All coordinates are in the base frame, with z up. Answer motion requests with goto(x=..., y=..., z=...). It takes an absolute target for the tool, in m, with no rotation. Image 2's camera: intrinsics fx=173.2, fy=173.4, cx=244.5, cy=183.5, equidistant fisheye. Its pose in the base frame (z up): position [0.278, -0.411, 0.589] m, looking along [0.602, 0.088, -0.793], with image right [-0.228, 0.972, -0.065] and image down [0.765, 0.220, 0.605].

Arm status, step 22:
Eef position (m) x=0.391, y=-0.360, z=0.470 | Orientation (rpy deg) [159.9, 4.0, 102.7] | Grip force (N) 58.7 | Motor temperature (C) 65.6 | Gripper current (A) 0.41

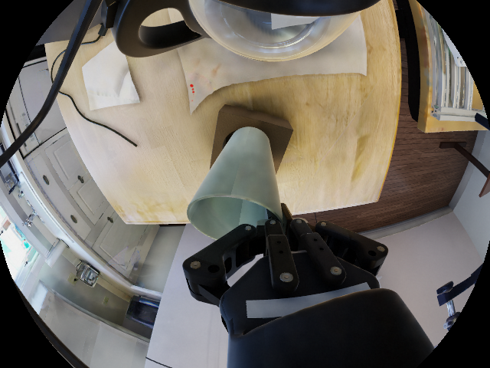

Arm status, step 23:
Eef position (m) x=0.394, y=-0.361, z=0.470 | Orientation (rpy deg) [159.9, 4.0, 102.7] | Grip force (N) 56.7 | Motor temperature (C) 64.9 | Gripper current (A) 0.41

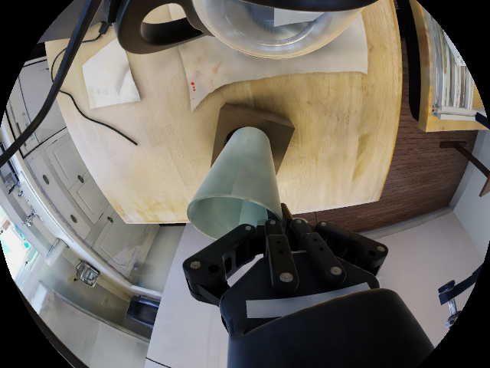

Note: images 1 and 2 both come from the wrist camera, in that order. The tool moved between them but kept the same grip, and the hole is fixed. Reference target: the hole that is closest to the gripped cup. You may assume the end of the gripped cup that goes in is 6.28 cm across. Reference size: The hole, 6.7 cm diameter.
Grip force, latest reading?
56.7 N
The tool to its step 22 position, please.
goto(x=0.391, y=-0.360, z=0.470)
